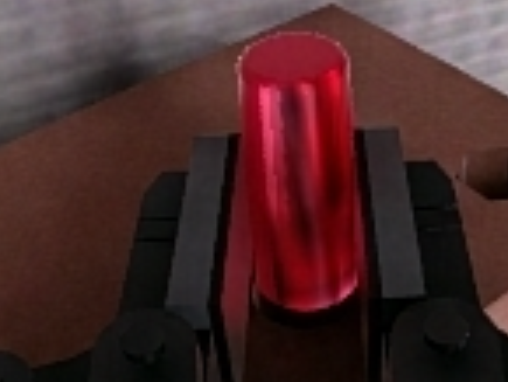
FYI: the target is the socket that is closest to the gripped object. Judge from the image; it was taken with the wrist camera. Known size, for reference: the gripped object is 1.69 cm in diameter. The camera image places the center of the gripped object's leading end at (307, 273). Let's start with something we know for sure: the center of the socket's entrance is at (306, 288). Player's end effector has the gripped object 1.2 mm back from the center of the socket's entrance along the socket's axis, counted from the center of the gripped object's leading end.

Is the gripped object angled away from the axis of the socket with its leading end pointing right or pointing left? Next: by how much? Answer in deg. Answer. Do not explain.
0°
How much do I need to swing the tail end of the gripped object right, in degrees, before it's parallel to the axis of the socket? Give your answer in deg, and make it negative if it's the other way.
0
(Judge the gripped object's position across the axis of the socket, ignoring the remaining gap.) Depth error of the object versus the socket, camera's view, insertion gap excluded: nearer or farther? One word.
farther
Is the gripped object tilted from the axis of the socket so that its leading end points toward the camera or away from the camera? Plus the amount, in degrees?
0°
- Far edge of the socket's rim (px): (304, 251)
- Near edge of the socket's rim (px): (310, 328)
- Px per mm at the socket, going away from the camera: 4.3
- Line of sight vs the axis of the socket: 46°
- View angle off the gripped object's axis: 46°
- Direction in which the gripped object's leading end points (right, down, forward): [0.06, 0.75, 0.65]
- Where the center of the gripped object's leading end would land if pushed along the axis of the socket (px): (308, 278)
